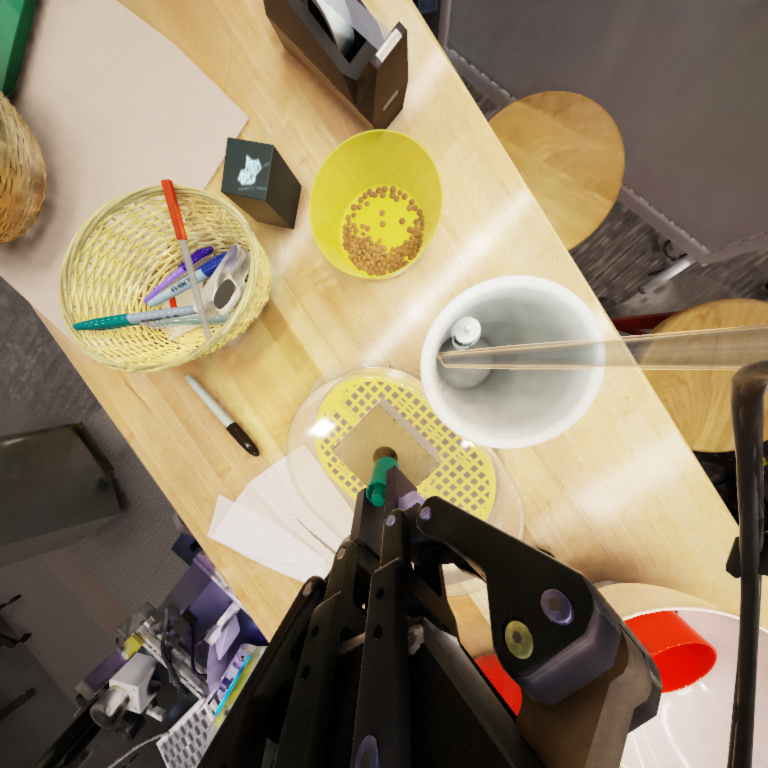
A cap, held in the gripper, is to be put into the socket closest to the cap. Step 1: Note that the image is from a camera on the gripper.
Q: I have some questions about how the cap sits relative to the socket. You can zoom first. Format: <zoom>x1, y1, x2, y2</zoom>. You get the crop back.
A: <zoom>340, 420, 440, 520</zoom>
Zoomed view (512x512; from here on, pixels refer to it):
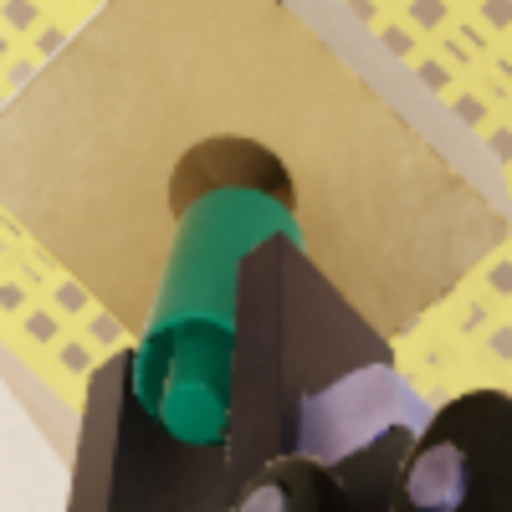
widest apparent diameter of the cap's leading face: 136 px
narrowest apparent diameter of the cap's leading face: 123 px
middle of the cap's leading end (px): (239, 250)
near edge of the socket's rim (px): (248, 138)

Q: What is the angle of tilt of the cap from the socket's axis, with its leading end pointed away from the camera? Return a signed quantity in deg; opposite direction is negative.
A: -1
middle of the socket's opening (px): (231, 196)
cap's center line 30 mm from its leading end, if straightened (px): (205, 379)
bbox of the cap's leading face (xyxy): [173, 187, 307, 313]
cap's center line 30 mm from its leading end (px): (203, 381)
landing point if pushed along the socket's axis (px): (253, 200)
